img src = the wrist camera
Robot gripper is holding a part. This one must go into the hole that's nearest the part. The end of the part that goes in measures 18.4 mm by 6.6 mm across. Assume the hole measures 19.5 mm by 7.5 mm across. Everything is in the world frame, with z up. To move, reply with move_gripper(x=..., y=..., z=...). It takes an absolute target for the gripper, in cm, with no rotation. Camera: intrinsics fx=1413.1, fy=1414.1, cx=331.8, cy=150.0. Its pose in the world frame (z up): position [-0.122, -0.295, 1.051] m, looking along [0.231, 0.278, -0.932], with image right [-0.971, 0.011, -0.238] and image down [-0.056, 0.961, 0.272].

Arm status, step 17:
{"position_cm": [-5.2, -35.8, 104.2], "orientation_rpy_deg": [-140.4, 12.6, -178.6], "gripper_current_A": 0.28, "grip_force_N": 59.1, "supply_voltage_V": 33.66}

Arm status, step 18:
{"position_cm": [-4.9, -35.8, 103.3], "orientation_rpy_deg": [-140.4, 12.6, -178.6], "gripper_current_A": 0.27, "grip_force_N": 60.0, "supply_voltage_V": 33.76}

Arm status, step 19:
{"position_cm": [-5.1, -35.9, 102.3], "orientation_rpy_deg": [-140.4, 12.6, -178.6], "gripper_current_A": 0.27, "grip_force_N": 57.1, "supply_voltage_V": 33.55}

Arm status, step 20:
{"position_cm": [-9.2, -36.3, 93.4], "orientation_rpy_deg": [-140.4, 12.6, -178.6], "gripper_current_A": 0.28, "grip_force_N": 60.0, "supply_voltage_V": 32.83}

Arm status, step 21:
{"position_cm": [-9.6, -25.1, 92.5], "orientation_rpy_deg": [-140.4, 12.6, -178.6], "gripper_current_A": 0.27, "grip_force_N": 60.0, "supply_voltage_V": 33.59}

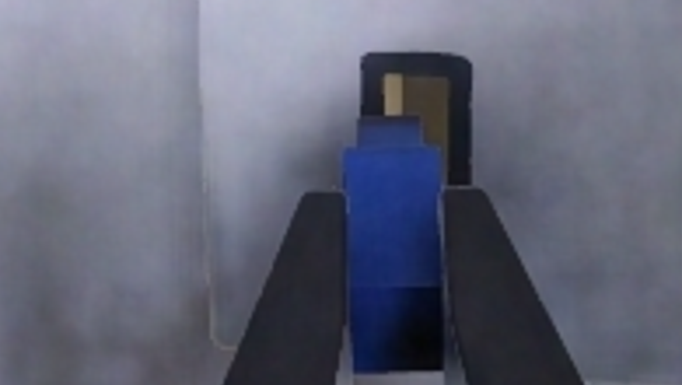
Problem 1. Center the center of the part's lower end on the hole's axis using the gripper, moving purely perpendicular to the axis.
move_gripper(x=-9.8, y=-25.3, z=92.5)
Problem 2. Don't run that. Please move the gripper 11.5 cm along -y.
move_gripper(x=-9.6, y=-36.6, z=92.5)
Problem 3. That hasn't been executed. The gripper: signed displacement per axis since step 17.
[-4.4, 10.7, -11.7]
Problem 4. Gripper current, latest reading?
0.27 A
